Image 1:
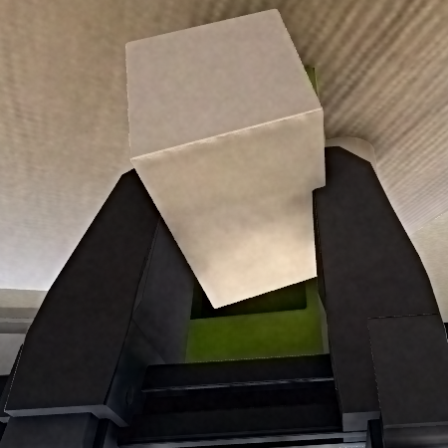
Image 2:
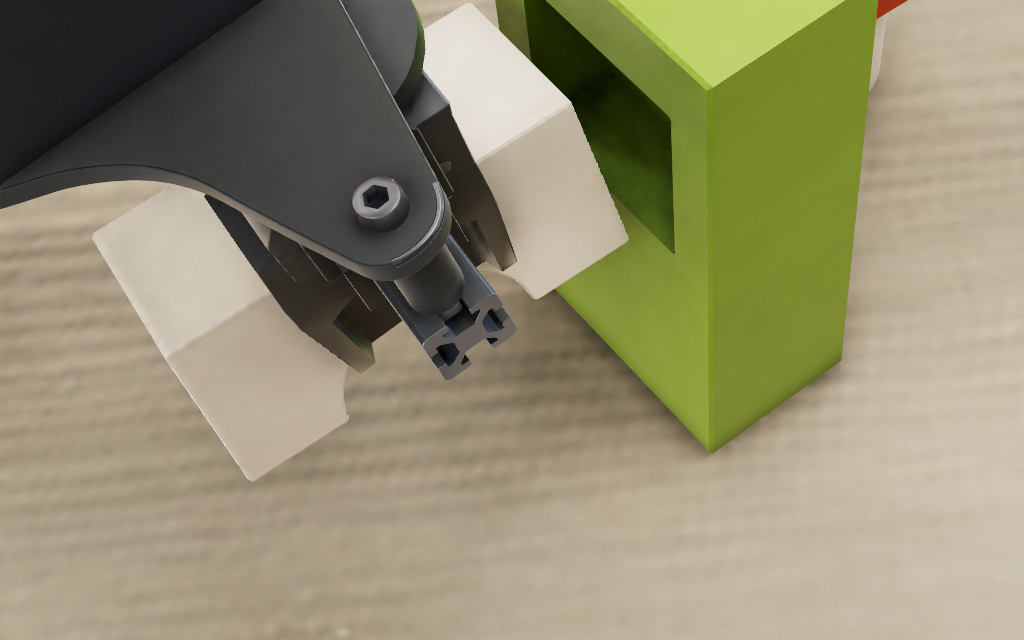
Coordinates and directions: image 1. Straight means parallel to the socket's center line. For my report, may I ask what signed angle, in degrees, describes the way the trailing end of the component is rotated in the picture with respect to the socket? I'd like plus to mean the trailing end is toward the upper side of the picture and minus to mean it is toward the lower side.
+7°
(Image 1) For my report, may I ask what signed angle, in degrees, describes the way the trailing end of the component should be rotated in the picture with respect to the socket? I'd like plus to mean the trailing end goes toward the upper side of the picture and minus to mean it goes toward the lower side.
-7°
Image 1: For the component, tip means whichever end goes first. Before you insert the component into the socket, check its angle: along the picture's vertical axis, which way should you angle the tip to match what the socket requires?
Up
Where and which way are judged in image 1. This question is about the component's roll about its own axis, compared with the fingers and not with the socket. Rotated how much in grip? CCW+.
+14°
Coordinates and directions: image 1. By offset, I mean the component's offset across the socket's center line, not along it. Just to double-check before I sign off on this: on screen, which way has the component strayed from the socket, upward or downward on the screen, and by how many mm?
Upward, 1.6 mm
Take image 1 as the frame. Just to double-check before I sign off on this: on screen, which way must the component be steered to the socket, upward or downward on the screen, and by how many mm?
Downward, 1.6 mm
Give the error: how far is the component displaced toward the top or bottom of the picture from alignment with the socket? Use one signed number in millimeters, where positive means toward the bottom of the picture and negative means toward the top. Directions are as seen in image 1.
-1.6 mm
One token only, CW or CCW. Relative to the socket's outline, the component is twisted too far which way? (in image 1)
CCW
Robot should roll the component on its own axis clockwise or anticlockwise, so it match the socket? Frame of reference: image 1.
clockwise
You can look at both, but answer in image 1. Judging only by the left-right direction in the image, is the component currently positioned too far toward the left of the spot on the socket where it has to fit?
No
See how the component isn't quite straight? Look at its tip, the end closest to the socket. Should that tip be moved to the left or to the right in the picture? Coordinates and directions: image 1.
Right
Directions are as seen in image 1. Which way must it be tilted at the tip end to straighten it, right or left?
right
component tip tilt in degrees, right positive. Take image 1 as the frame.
-5
